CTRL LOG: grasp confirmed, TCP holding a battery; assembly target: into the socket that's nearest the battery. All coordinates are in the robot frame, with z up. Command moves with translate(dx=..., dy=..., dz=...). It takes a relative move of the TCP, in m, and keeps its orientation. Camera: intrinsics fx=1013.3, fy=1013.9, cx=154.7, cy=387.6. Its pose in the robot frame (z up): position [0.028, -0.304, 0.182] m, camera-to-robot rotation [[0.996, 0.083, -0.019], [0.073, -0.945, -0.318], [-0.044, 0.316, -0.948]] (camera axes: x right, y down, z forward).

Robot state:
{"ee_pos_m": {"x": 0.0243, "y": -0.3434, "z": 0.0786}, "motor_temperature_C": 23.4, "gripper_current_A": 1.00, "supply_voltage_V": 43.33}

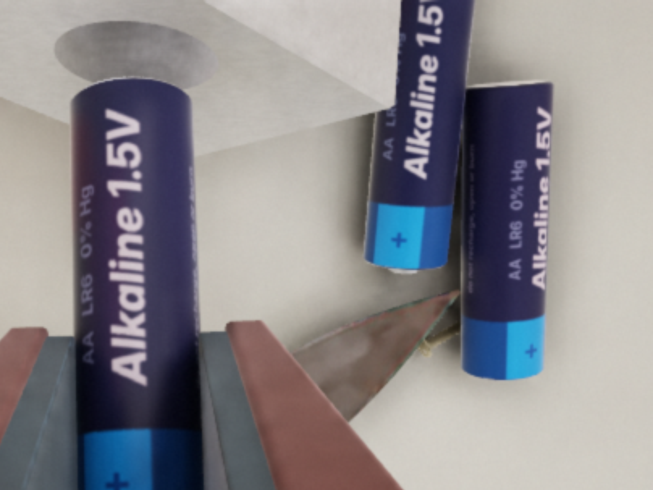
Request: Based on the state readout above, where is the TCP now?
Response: {"x": 0.0243, "y": -0.3434, "z": 0.0786}
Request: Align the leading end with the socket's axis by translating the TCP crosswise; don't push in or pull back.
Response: translate(dx=0.0003, dy=0.0007, dz=0.0015)
